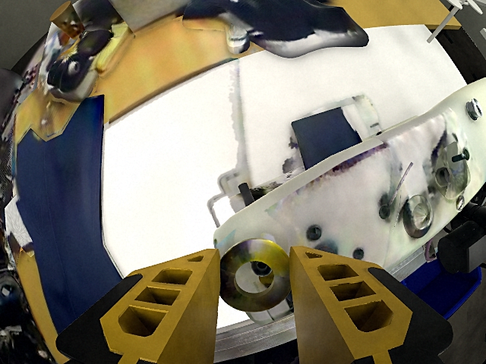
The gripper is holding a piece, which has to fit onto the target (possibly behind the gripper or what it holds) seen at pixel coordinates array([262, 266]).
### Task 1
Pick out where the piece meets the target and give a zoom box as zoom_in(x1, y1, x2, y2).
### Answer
zoom_in(190, 220, 310, 340)
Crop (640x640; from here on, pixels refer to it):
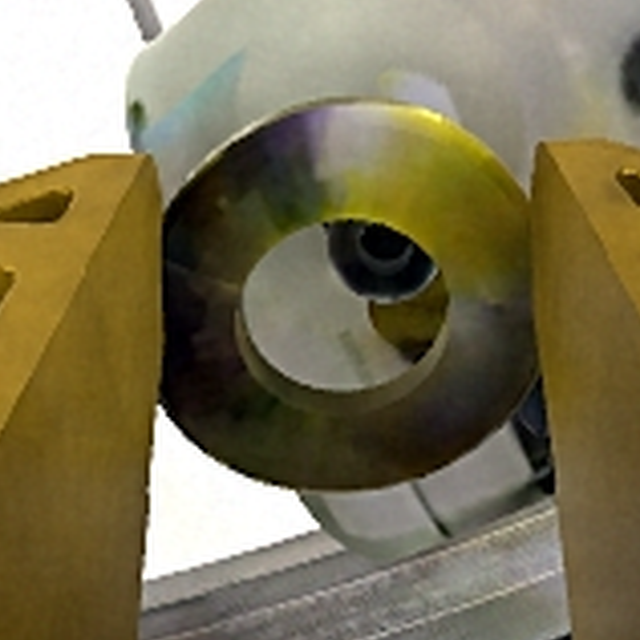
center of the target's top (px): [386, 248]
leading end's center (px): [340, 296]
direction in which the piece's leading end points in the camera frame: [0.05, 0.06, 1.00]
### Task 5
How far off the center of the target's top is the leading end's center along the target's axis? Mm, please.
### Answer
Unclear from nearly end-on: about 5 to 18 mm. A look from the side would help.
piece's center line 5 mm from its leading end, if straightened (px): [339, 313]
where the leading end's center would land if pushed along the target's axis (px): [342, 264]
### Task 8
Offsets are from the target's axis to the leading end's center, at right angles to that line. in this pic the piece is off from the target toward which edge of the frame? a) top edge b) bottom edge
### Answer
b
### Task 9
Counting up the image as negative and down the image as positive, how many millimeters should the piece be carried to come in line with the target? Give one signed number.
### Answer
-1.6 mm
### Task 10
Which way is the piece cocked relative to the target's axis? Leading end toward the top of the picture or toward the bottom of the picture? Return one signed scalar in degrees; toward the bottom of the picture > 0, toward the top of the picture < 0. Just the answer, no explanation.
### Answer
-5
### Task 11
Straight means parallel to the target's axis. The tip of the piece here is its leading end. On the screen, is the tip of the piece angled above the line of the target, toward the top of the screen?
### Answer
Yes
